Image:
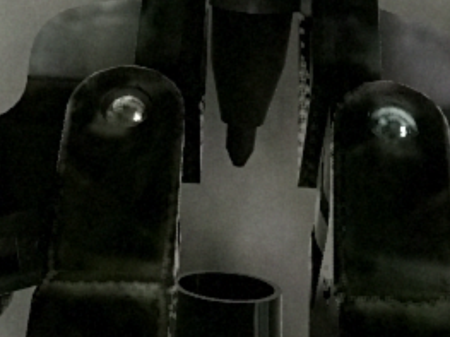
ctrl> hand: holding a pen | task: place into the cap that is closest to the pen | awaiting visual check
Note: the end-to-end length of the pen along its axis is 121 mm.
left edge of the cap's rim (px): (177, 281)
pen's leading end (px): (238, 166)
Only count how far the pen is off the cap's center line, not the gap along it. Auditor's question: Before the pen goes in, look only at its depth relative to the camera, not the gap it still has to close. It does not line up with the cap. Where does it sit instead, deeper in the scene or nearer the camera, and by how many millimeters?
Nearer the camera, 3 mm
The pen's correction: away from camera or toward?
Away from the camera.
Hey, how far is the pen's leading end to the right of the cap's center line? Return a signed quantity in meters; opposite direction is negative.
0.000
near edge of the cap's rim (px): (225, 300)
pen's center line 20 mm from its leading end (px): (250, 26)
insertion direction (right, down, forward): [-0.08, 1.00, 0.04]
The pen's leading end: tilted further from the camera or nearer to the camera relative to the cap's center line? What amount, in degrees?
further, 11 degrees
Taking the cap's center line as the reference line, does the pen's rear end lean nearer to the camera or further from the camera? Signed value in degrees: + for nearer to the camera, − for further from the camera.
11
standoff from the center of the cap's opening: 0.017 m
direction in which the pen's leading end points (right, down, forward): [-0.08, 0.97, 0.23]
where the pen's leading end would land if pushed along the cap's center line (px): (227, 292)
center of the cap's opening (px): (226, 286)
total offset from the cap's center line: 0.003 m
